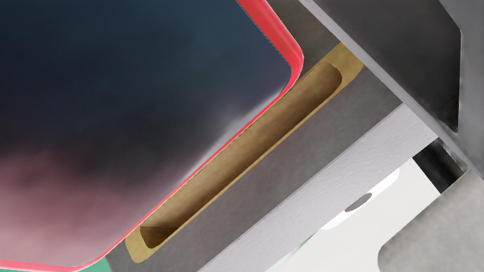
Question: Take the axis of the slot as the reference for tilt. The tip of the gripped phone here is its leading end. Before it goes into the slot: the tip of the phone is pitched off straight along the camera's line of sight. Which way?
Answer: Away from the lens

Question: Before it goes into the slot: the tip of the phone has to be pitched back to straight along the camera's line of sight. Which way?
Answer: Toward the lens

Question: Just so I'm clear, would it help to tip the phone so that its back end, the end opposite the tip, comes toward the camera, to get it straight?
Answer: No

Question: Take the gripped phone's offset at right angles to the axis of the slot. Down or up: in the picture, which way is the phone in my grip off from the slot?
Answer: down

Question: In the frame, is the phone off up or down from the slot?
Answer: down

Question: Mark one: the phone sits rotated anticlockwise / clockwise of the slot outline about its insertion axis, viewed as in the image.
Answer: anticlockwise

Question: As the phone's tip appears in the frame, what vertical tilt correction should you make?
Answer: Tip tilted up

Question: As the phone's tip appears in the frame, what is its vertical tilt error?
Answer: Tip tilted down

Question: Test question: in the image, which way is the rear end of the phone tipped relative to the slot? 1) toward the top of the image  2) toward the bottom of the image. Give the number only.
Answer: 1

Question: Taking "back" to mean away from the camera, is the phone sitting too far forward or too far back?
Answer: too far forward
